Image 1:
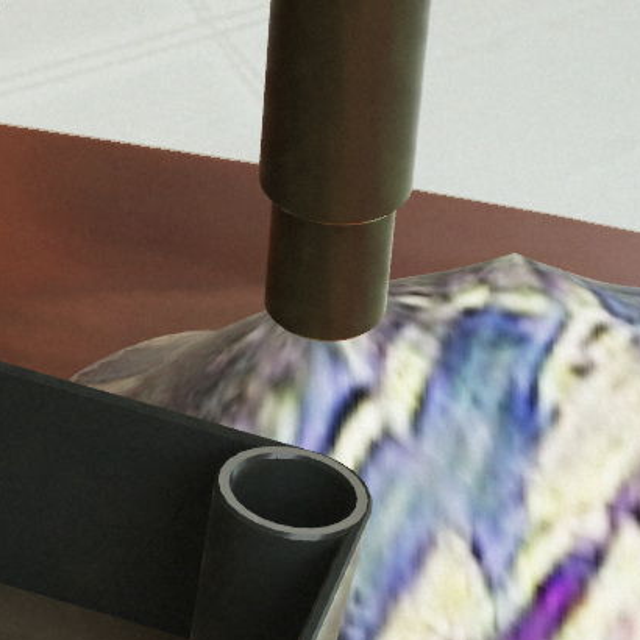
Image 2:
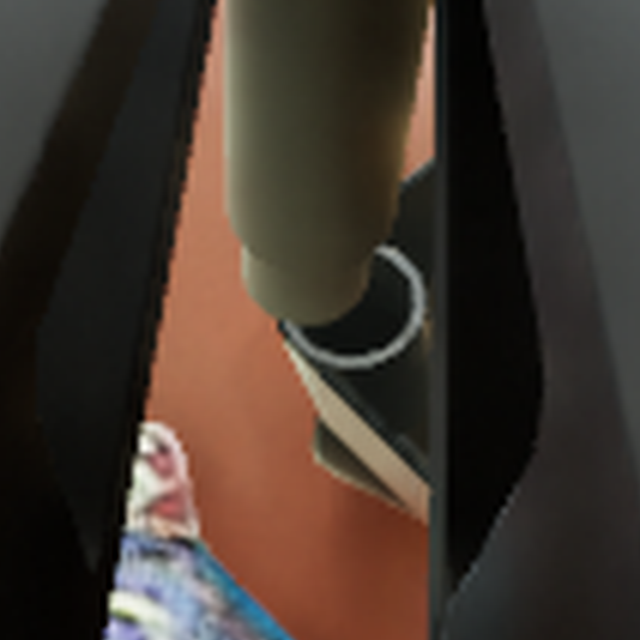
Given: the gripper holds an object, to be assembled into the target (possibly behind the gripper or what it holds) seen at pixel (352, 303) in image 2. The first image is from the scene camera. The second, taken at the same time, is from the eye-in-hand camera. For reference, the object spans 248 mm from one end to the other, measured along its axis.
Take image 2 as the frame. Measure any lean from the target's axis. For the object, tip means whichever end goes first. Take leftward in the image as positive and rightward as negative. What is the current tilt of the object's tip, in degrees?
8°
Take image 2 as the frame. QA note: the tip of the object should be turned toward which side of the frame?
Right
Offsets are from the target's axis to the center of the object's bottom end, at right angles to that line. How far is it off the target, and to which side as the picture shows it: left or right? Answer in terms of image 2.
4.2 mm to the left
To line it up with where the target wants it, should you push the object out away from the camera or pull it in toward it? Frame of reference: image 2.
Push out
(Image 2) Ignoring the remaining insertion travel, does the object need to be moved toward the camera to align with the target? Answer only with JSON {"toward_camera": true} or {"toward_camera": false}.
{"toward_camera": false}
